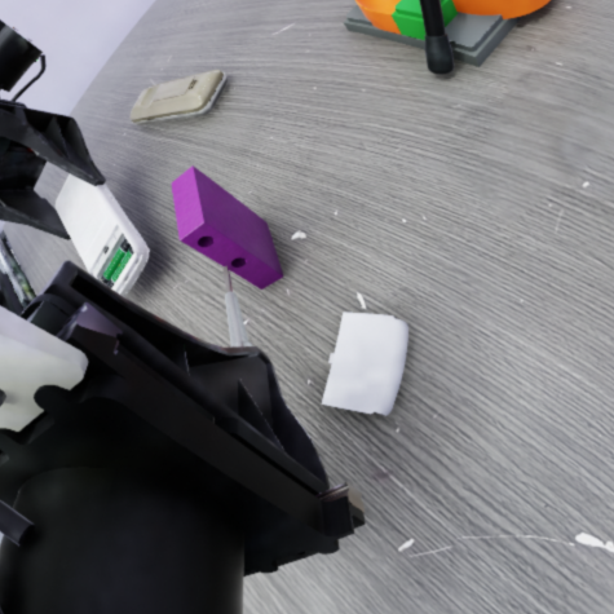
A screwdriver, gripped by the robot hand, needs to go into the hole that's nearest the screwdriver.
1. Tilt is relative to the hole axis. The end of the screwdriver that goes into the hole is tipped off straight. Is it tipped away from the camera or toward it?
away

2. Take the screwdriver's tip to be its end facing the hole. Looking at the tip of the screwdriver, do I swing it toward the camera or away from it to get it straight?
Toward

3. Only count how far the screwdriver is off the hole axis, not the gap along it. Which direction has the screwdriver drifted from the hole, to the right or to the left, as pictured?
It has drifted to the left.

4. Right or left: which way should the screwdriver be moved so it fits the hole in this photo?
right
